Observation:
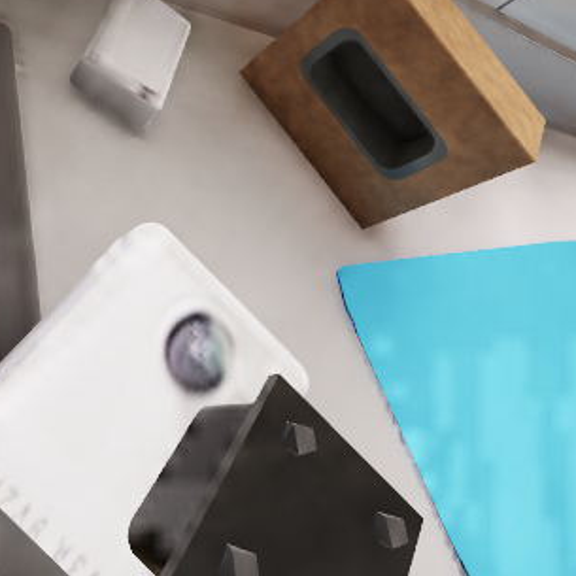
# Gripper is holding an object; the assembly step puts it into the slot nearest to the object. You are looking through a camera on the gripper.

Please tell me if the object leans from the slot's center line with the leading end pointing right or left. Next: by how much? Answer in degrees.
right, 4°
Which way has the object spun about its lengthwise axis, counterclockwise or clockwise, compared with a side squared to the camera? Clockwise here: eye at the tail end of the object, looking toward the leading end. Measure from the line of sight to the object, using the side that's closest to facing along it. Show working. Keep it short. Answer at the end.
Across its leading end, its midline runs from (147, 225) to (289, 369)
Square to the camera, that would run from (139, 236) to (308, 367)
So it's rolled about 19° clockwise
Answer: clockwise
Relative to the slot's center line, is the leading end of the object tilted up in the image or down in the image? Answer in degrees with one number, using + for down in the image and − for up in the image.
-16
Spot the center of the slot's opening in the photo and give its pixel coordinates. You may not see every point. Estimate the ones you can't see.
(369, 107)
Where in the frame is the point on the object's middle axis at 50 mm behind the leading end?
(114, 429)
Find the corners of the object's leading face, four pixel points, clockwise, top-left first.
(135, 233), (161, 217), (313, 371), (268, 368)
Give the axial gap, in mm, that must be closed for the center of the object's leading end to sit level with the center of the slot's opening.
161.3 mm
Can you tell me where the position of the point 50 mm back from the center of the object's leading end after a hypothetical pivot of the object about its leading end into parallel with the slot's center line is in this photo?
(121, 417)
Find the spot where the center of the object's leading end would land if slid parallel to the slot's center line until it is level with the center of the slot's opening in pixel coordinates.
(374, 109)
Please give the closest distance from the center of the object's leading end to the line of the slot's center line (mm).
2.4 mm
